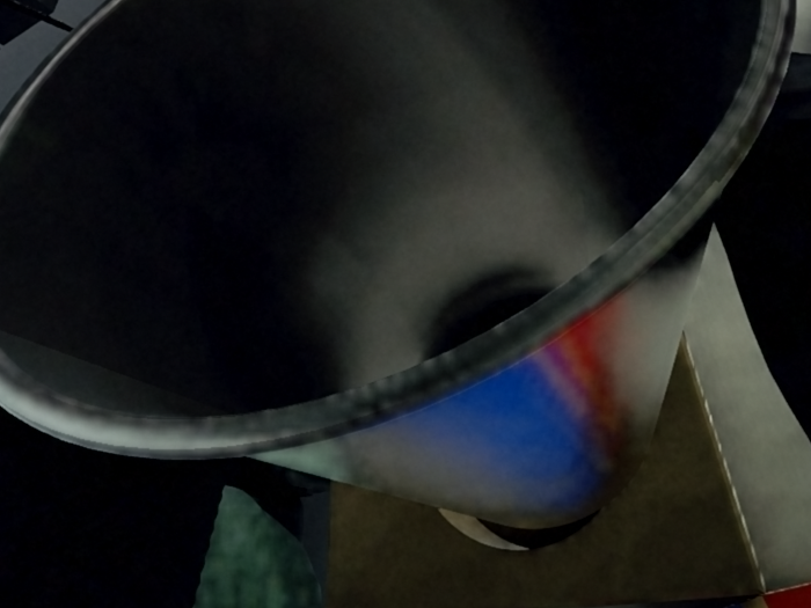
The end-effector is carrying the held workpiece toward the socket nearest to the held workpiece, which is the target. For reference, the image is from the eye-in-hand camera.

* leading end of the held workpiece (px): (529, 391)
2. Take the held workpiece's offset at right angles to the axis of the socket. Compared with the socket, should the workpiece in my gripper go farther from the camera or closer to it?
It should go farther from the camera.
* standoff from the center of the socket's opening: 20.8 mm
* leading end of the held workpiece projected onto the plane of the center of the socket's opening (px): (561, 413)
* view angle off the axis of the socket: 23°
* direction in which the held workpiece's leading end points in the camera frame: [0.28, 0.60, 0.75]
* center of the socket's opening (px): (512, 414)
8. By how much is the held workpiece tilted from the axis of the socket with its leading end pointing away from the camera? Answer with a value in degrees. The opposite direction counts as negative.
+4
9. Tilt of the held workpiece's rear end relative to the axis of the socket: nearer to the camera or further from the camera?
nearer
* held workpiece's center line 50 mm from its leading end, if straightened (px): (389, 296)
